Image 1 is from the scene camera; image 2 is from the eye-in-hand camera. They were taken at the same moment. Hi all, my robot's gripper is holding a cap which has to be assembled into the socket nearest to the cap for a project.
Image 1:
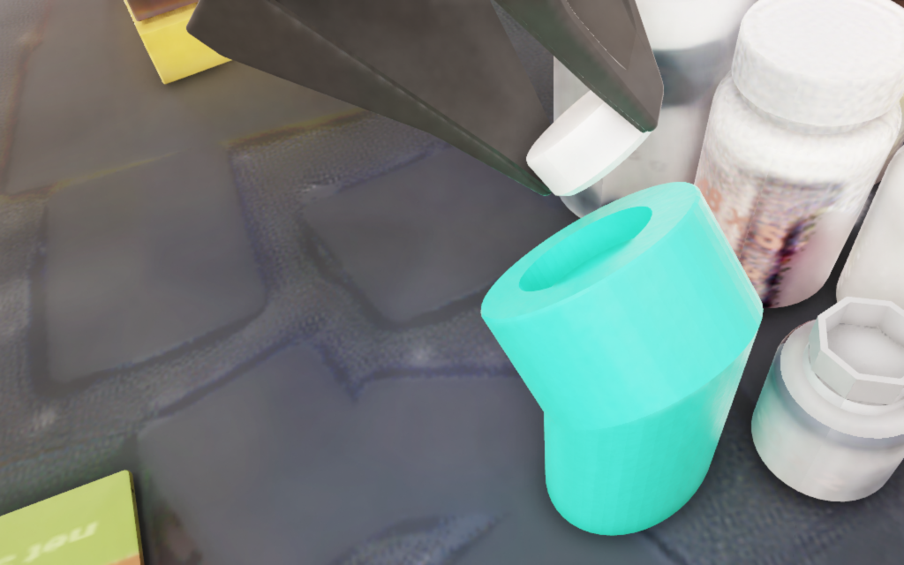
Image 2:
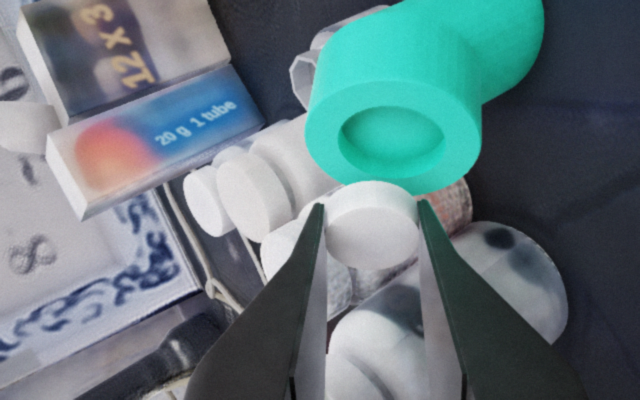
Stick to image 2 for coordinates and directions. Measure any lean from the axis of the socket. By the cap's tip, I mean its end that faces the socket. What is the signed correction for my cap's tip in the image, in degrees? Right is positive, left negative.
7°
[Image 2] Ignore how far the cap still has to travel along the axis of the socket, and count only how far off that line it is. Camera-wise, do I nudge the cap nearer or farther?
nearer
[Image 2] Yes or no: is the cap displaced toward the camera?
No
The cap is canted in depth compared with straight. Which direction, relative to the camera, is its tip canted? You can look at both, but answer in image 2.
Away from the camera
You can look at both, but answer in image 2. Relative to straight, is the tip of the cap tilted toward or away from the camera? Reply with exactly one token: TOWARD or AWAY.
AWAY
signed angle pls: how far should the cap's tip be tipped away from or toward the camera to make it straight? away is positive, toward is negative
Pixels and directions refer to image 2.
-8°
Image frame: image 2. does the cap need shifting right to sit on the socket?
yes
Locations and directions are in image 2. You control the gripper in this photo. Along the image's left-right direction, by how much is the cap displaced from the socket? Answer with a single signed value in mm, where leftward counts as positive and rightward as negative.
+4 mm
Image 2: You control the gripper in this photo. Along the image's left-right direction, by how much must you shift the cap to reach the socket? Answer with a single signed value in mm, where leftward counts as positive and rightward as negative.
-4 mm
